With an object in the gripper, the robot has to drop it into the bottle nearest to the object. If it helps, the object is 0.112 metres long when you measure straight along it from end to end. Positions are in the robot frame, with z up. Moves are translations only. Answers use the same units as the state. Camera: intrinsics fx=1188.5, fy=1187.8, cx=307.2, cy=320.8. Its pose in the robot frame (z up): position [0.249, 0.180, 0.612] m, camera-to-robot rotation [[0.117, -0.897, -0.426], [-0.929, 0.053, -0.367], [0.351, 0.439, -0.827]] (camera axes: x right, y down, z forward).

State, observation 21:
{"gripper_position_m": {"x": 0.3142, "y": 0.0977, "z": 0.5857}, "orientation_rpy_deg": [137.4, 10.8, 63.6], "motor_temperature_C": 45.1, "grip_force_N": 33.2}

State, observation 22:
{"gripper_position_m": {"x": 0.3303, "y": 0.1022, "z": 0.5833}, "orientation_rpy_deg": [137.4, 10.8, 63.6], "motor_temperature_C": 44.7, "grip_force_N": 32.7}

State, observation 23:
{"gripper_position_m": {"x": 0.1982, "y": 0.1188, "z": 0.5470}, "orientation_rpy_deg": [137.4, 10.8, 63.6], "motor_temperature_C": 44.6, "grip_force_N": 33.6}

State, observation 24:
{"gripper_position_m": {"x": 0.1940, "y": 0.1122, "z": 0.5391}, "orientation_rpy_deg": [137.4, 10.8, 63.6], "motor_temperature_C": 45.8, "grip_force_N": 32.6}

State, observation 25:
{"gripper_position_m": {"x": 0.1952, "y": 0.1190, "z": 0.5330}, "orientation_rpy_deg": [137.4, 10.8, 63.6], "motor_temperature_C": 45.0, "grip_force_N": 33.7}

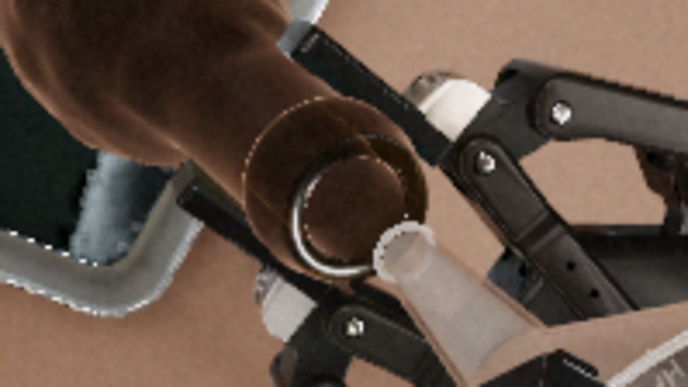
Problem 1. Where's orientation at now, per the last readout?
[137.4, 10.8, 63.6]
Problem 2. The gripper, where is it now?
{"x": 0.1952, "y": 0.1190, "z": 0.5330}
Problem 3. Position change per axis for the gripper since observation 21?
{"x": -0.1190, "y": 0.0213, "z": -0.0527}
